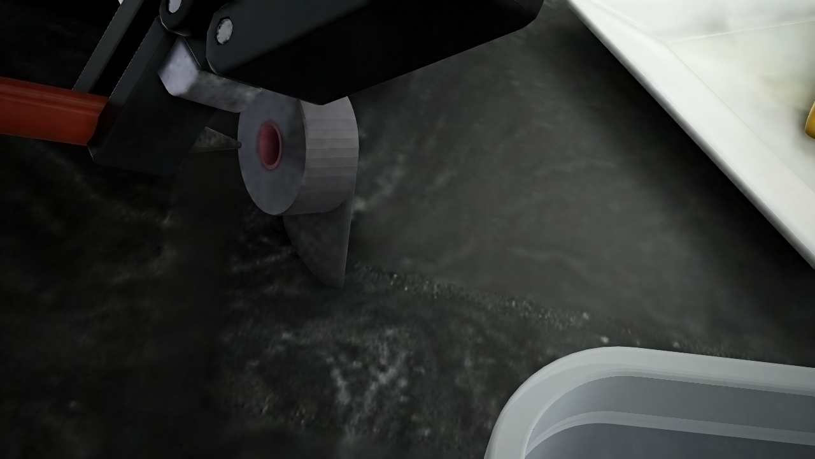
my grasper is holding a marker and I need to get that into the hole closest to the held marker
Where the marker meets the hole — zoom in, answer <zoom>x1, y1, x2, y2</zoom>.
<zoom>180, 60, 330, 210</zoom>
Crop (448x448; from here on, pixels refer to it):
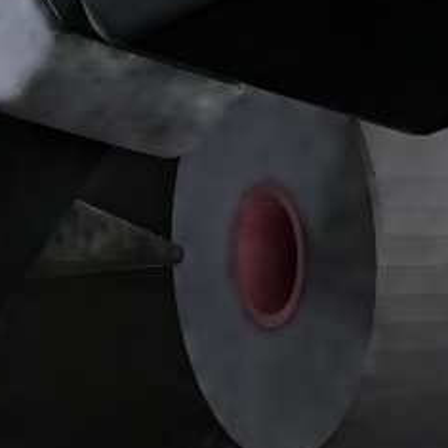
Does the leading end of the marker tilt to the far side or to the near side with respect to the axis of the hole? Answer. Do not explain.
Far side
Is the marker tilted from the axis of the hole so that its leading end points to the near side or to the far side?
Far side
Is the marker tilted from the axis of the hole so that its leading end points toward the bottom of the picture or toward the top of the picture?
Down
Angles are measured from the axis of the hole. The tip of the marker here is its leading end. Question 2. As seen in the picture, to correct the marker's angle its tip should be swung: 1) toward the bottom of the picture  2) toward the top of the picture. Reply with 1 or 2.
2
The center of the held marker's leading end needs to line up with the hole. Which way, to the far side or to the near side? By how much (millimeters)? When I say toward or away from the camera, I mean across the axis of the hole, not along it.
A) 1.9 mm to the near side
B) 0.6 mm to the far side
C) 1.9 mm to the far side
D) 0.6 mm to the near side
A
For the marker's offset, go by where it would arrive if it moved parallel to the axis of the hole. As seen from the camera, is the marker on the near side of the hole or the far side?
far
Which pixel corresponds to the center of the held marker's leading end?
(182, 255)
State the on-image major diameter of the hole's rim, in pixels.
121 px
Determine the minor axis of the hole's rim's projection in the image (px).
59 px
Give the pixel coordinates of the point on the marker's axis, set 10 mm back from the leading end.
(87, 239)
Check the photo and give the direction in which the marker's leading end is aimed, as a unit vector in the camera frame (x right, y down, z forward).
[0.67, 0.06, 0.74]
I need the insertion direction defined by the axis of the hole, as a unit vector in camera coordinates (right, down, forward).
[0.78, -0.08, 0.62]
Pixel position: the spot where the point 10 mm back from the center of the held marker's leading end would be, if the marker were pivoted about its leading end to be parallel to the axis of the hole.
(78, 257)
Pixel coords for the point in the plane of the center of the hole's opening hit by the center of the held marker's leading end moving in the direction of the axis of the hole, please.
(257, 254)
